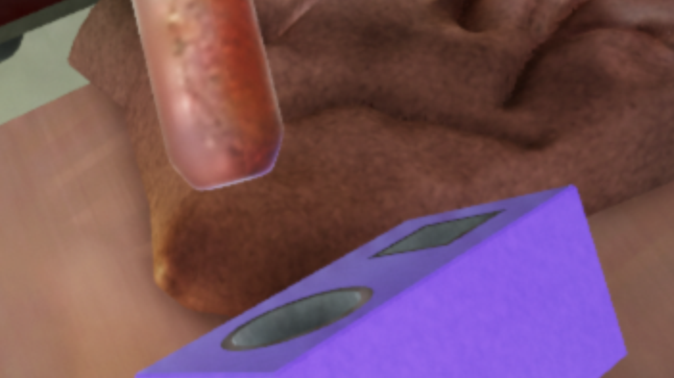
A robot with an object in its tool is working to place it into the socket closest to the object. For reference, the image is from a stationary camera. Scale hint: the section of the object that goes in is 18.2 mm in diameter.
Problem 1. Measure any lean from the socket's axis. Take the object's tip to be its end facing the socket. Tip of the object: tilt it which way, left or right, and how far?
8° to the right

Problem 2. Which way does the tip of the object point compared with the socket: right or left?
Left

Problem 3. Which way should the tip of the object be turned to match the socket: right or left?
Right

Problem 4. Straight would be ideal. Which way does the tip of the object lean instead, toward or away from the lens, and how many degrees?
Toward the lens, 5°

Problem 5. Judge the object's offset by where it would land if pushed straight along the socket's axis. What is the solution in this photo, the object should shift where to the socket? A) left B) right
B

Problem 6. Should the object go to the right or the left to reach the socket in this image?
The right

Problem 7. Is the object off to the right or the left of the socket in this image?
The left
